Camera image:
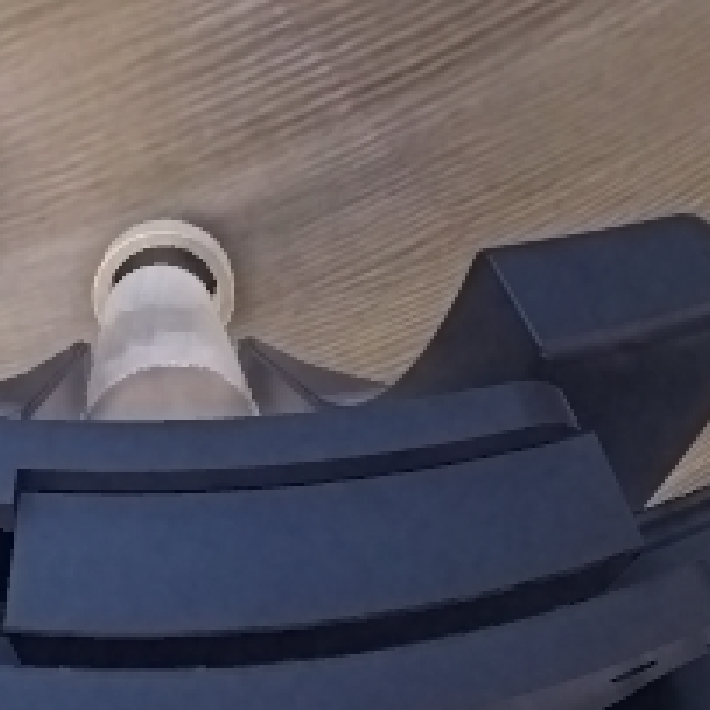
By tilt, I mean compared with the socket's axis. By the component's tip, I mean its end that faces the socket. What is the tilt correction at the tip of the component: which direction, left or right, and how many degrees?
Right, 2°
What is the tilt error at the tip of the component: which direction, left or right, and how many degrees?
Left, 2°
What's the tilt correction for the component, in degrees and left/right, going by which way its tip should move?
2° right
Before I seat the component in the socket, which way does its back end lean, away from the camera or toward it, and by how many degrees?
Toward the camera, by 7 degrees.
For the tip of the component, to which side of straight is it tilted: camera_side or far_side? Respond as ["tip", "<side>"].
["tip", "far_side"]
